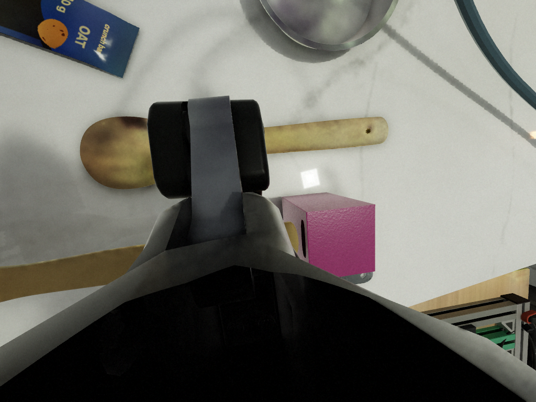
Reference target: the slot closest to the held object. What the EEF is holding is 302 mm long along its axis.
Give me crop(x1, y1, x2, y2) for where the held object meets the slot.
crop(250, 170, 350, 270)
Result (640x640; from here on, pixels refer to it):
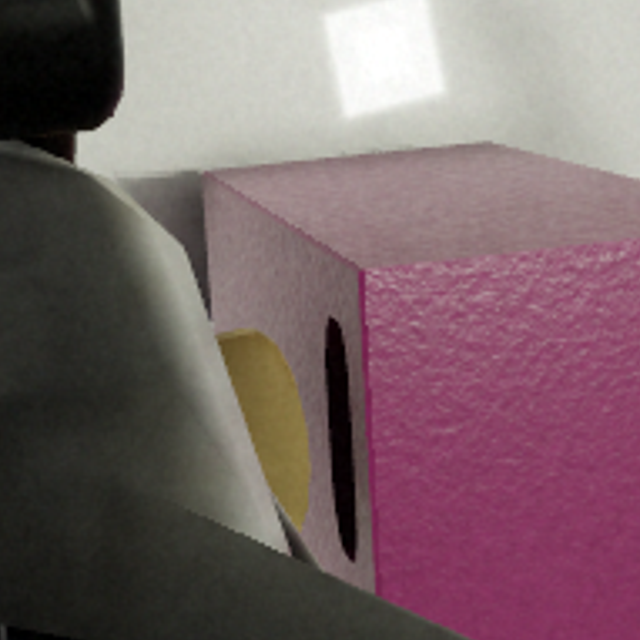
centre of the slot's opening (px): (340, 439)
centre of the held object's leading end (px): (302, 438)
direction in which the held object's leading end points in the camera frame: [0.99, -0.13, 0.09]
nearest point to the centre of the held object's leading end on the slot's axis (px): (296, 445)
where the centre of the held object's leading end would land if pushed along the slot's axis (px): (347, 432)

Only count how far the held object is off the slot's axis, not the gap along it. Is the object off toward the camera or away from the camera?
toward the camera

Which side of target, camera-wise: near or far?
Near.

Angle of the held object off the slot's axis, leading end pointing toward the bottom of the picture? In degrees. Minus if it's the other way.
-1

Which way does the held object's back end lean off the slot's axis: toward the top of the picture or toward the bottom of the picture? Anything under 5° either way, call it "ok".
ok

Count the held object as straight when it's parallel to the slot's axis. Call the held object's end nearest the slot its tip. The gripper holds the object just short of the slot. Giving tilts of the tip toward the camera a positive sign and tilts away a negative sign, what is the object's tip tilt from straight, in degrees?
+2°

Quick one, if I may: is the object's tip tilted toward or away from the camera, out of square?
Toward
